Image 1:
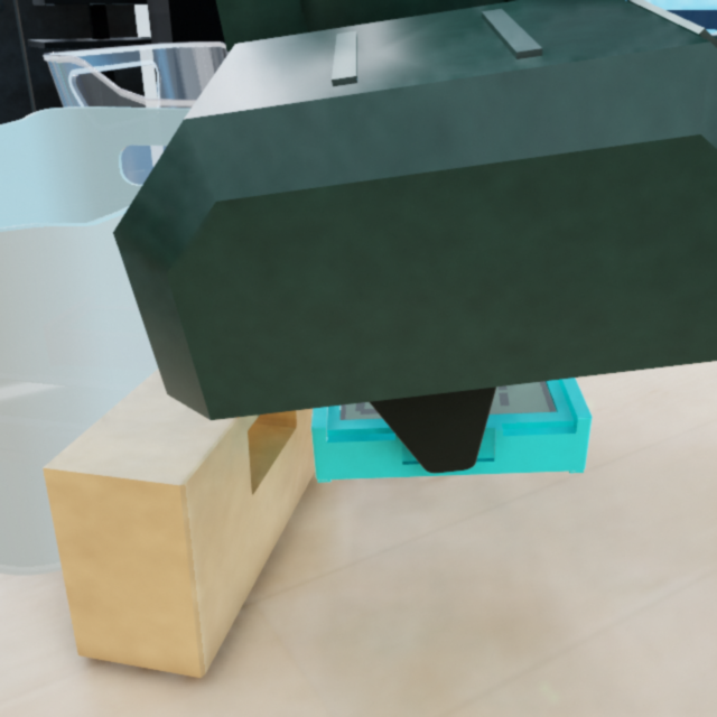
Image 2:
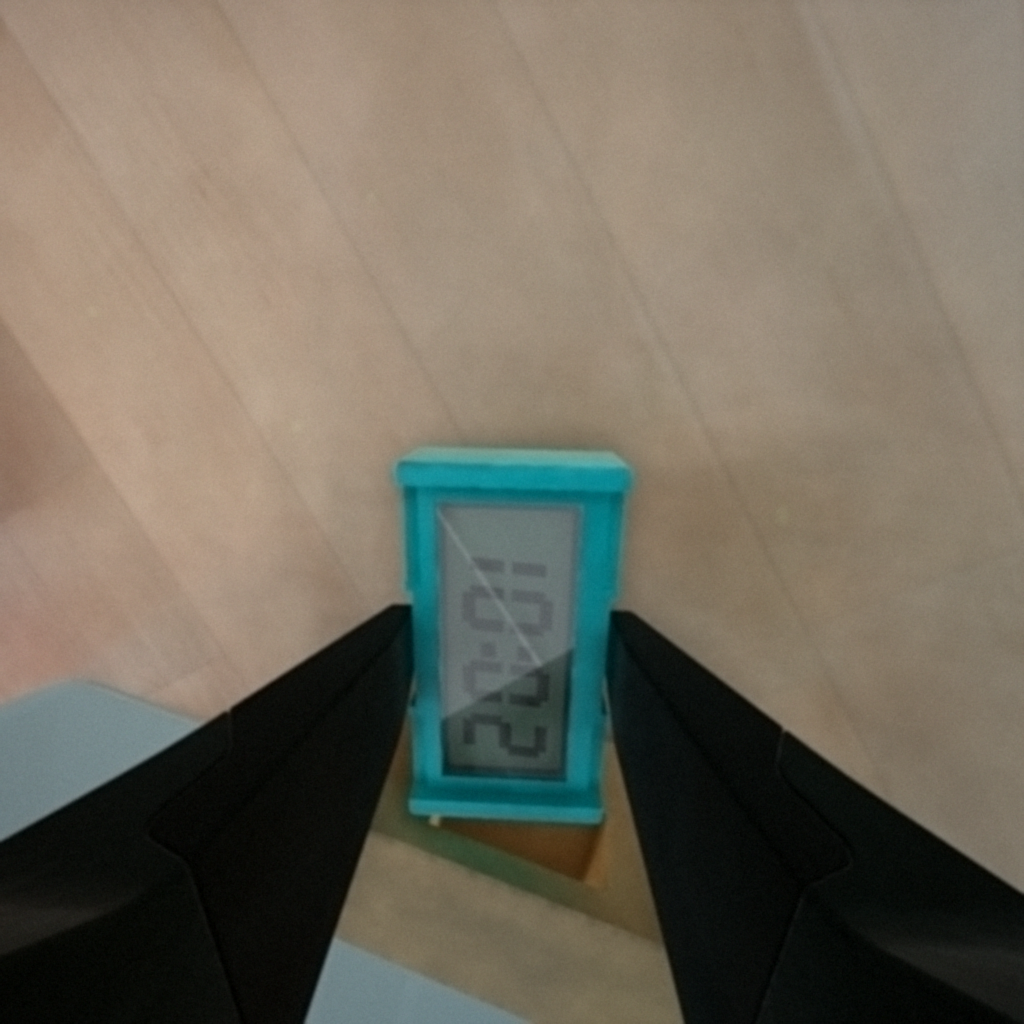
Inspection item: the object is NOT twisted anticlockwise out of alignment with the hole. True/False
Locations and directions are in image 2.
False
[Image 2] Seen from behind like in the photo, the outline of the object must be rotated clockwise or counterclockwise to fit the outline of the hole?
clockwise
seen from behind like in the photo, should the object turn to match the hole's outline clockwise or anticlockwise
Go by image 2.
clockwise
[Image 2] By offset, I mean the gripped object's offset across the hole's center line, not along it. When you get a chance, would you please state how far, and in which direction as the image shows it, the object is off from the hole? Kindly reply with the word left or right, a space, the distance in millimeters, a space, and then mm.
left 5 mm
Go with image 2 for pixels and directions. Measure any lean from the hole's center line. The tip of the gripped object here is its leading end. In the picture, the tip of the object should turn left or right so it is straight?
left
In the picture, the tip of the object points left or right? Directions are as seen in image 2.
right
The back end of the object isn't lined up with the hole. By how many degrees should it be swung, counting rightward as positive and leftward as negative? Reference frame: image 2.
+13°
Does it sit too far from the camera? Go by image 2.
No.
